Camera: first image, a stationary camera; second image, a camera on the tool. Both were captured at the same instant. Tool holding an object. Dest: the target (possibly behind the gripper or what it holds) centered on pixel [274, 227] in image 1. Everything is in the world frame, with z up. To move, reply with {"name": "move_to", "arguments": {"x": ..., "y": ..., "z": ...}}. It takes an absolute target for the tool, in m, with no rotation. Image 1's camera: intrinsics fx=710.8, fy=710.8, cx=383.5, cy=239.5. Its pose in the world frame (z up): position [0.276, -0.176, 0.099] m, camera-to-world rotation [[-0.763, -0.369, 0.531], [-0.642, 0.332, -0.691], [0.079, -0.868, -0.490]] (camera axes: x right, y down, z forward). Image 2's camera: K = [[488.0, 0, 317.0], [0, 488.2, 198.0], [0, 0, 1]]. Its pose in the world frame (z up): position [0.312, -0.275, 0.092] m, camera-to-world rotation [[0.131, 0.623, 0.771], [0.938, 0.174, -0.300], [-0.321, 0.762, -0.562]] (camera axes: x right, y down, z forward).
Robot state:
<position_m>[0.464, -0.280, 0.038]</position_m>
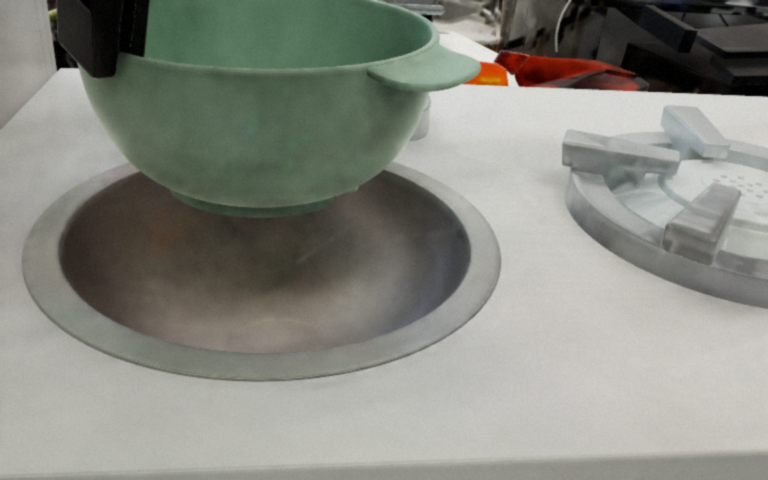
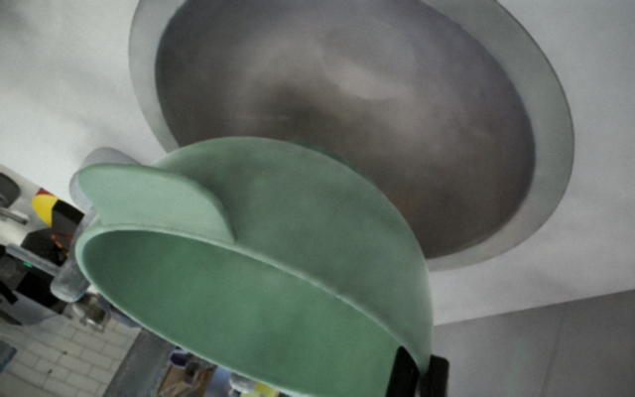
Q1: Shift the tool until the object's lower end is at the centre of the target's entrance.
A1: {"name": "move_to", "arguments": {"x": 0.450, "y": -0.272, "z": 0.024}}
